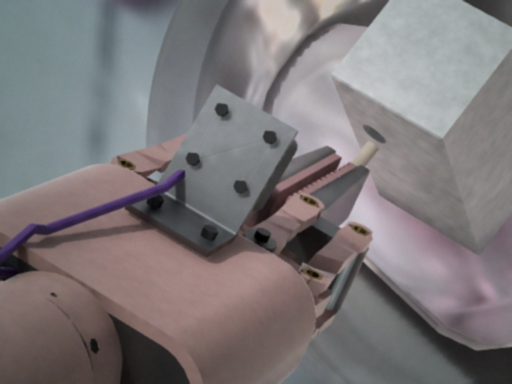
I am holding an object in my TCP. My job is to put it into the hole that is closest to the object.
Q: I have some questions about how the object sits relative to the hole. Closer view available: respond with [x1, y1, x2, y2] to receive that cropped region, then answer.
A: [320, 90, 420, 190]
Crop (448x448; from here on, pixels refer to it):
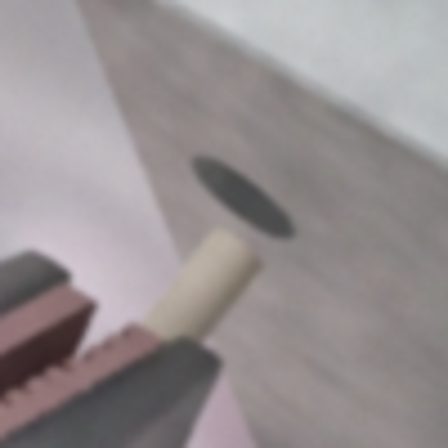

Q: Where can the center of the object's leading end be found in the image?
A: [238, 248]

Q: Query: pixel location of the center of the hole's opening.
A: [242, 197]

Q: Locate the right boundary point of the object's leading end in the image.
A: [262, 267]

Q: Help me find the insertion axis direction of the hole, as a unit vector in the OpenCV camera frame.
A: [0.60, -0.77, 0.22]

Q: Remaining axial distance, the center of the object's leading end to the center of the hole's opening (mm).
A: 6 mm

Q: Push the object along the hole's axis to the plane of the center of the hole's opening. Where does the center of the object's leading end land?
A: [283, 190]

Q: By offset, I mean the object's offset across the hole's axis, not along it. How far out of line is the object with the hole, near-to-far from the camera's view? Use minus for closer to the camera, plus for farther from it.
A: -9 mm

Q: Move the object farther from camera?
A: Yes

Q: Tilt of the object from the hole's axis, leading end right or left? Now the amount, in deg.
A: 0°
